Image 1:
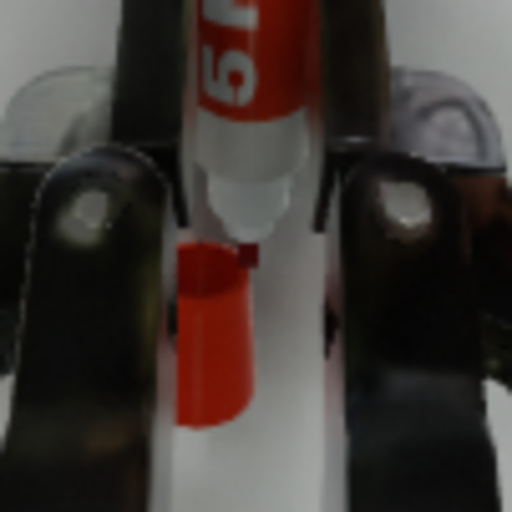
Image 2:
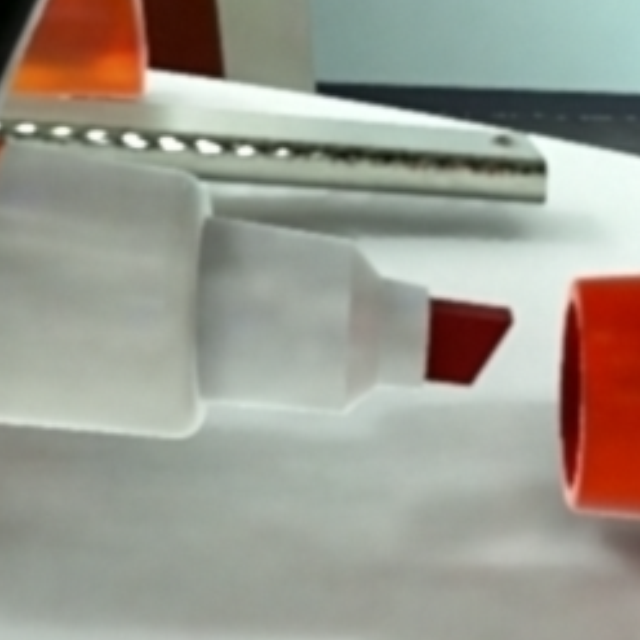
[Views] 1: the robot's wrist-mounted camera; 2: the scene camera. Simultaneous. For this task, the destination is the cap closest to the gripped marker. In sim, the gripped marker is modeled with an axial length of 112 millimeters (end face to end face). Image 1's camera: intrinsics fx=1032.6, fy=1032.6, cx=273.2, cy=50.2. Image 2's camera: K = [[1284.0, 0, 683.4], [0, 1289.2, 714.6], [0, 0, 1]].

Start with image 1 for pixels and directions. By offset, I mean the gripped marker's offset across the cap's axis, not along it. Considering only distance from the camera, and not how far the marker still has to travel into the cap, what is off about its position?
It is too close to the camera
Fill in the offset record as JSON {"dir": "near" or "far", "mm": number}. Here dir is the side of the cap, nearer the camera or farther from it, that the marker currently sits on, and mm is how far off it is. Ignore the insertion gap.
{"dir": "near", "mm": 2}
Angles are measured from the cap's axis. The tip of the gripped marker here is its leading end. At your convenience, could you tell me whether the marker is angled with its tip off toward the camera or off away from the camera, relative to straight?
Away
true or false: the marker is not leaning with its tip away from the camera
false
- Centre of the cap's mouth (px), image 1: (200, 270)
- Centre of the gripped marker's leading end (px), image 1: (247, 259)
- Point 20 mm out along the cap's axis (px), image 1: (201, 158)
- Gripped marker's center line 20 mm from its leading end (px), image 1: (249, 153)
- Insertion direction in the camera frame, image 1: [-0.04, 0.89, 0.46]
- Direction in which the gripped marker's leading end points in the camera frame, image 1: [-0.03, 0.84, 0.54]
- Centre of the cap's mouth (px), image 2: (570, 396)
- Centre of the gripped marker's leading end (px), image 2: (510, 336)
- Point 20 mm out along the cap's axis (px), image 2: (249, 386)
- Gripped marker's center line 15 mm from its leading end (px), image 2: (281, 306)
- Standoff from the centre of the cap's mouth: 3 mm
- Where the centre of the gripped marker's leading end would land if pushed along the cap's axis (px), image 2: (560, 338)
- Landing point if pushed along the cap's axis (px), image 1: (247, 278)
